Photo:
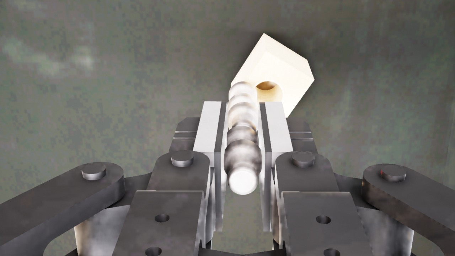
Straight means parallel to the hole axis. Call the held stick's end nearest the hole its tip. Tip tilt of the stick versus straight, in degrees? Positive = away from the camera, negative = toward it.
+4°
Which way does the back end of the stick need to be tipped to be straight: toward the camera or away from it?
The back end needs to be tipped away from the camera.
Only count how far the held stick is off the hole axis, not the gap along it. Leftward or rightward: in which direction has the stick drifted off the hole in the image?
Leftward
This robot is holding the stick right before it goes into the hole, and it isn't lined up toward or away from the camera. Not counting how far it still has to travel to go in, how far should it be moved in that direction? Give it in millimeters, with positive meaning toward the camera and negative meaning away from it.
-0.9 mm
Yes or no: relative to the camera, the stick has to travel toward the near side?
No
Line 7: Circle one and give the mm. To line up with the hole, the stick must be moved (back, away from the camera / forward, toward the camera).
Back, away from the camera, 0.9 mm
